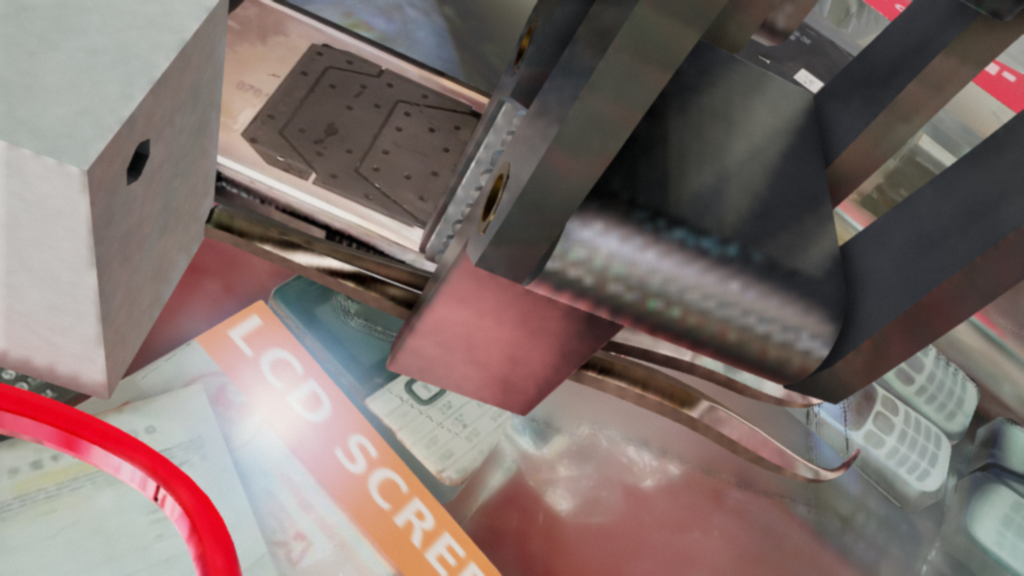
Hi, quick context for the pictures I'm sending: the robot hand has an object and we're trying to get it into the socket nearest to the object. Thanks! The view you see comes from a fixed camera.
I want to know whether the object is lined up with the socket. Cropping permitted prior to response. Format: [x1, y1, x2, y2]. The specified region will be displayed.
[30, 0, 500, 470]
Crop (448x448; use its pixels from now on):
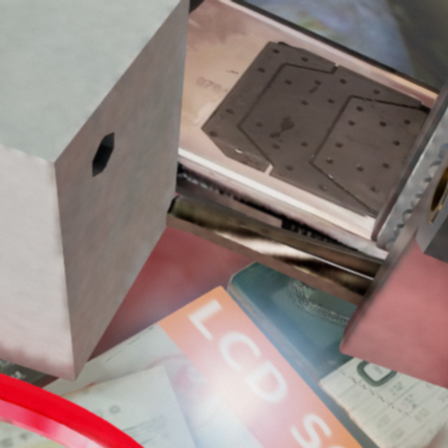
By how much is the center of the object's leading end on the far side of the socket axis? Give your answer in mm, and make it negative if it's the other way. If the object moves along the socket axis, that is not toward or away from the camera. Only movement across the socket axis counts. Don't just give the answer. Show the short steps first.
Leading end at [171, 209], socket at [103, 154]
Gap along the axis ≈ 13.4 mm
Pushed straight in, it lands at [88, 179]
Its miss has a component of 5.2 px towards the camera
Scale that way ≈ 2.11 px/mm
Offset = 5.2 / 2.11 = 2.5 mm
Answer: -2.5
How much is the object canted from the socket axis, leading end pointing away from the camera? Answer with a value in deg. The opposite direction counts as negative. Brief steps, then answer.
If it were straight, the object would be seen about 77° from end-on
It's seen about 78° from end-on
Its back end leans 78 - 77 = 1° away from the camera, so its leading end points towards the camera
Answer: -1
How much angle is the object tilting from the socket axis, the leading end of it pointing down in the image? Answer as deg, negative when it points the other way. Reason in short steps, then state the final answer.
Leading end at [171, 209]
30 mm back along its center line: [348, 270]
If it were straight, that would be at [347, 272]
The difference has a component of 1.5 px up in the image
At about 5.99 px/mm, that's 1.5 / 5.99 = 0.3 mm
Its back end leans asin(0.3 / 30) = 1° that way, so its leading end points down in the image
Answer: 1
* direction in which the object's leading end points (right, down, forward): [-0.93, -0.33, -0.15]
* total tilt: 1 deg
